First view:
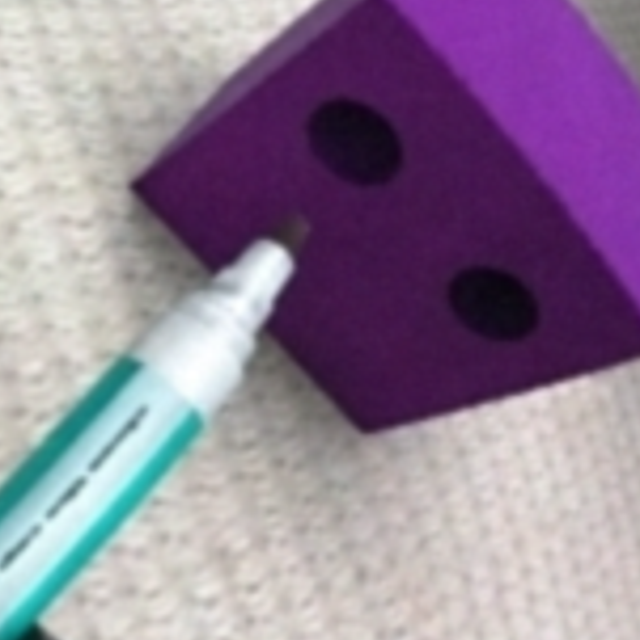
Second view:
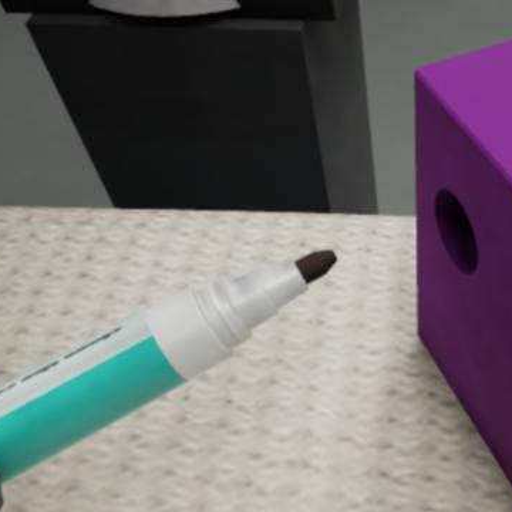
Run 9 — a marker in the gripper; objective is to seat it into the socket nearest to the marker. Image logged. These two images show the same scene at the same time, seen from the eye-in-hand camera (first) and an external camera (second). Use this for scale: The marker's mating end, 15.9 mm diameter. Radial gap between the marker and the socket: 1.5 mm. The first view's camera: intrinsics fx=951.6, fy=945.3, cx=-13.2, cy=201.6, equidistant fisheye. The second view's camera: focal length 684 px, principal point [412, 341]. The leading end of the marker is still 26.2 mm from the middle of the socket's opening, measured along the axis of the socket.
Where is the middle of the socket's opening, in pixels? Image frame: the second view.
[455, 232]

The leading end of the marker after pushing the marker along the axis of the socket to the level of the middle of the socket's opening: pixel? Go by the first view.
[366, 127]

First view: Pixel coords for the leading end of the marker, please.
[302, 221]

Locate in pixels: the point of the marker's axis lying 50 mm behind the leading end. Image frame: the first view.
[95, 466]

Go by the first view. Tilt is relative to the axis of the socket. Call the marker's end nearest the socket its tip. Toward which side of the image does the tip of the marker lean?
Right

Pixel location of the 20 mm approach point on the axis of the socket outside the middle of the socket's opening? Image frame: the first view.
[306, 212]

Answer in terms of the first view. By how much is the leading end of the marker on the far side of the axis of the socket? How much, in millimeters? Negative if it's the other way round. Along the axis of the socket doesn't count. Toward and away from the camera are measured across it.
-5.0

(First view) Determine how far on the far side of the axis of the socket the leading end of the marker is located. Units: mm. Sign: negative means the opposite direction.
-5.0

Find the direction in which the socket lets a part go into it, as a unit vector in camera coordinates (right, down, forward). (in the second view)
[0.90, -0.37, 0.25]

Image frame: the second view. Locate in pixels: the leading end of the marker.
[335, 254]

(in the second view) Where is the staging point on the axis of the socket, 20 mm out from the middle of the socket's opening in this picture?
[368, 264]

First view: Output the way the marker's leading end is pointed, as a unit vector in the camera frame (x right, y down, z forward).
[0.68, -0.67, 0.30]

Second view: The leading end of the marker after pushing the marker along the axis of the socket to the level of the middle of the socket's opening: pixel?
[453, 211]

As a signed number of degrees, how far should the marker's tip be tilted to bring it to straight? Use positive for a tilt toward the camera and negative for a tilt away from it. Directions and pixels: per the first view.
-11°

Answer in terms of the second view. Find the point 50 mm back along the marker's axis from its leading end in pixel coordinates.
[103, 380]

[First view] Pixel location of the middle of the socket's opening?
[354, 143]

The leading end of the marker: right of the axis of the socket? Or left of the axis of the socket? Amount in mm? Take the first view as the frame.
Right, 0.3 mm
